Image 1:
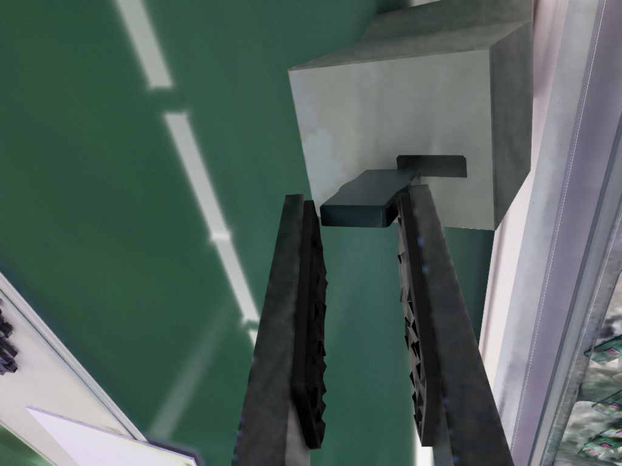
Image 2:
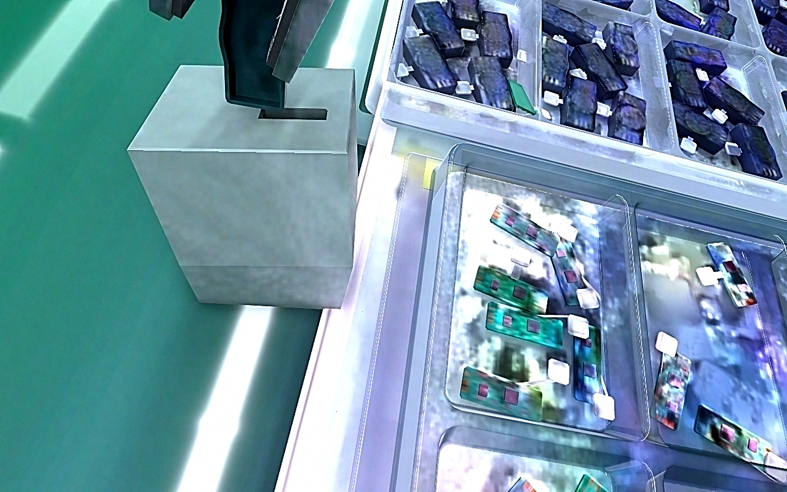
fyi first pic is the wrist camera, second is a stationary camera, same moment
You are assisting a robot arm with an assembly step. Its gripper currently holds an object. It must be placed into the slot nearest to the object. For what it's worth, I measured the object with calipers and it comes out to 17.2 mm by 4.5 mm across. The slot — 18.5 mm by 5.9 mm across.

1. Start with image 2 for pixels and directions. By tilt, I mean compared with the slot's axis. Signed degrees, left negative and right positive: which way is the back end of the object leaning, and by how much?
+11°
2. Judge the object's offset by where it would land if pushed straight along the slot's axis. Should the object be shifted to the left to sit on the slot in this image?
No
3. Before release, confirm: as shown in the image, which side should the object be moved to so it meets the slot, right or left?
Right
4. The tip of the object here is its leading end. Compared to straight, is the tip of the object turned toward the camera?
Yes
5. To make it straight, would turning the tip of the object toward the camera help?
No
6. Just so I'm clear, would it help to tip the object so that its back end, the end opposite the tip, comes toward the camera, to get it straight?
Yes
